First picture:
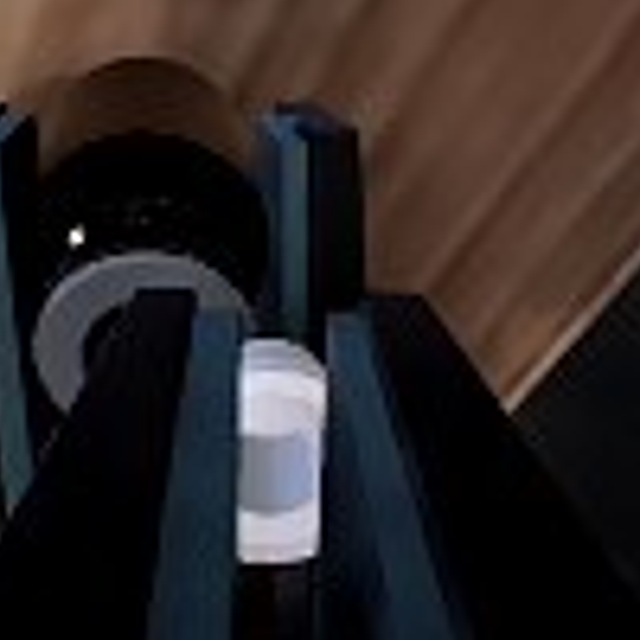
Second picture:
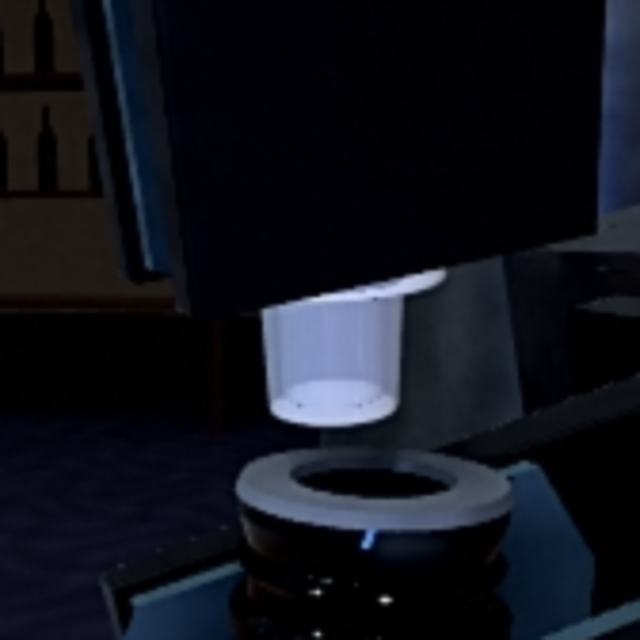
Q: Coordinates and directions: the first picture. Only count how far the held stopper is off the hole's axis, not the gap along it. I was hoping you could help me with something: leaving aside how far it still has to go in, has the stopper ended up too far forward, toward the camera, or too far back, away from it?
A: back

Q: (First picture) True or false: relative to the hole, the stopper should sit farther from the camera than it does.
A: False

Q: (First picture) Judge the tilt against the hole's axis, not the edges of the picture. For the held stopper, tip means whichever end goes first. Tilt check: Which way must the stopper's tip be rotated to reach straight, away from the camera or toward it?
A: The tip must be rotated 6° toward the camera.

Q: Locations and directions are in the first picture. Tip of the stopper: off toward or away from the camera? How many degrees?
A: Away, 6°

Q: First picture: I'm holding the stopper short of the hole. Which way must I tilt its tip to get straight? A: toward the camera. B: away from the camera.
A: A

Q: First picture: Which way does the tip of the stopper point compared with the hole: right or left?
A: Right

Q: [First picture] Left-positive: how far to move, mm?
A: 10 mm

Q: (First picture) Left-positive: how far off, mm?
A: -10 mm
